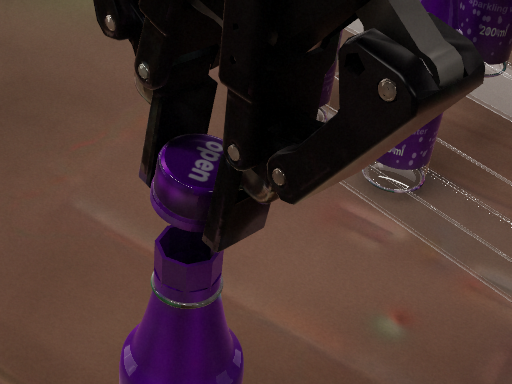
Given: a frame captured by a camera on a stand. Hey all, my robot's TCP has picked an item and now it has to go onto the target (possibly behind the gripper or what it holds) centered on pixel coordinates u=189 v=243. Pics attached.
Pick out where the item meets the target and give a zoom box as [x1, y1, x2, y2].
[90, 110, 300, 320]
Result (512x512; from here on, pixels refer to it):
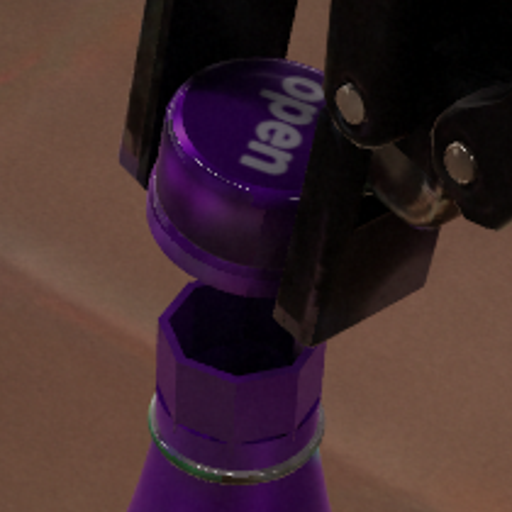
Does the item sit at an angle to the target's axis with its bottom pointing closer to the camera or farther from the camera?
Farther
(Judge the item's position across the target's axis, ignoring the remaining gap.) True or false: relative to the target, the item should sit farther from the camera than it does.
True
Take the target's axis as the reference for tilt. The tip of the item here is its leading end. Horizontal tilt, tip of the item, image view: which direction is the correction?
Right
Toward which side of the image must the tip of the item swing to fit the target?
Right
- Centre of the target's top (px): x=242, y=325
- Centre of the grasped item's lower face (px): x=255, y=217
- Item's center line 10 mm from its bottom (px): x=267, y=164
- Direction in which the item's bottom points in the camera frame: [-0.21, 0.70, 0.68]
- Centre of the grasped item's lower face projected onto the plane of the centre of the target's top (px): x=246, y=350
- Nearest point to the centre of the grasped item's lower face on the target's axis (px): x=250, y=193
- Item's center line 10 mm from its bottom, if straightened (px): x=258, y=158
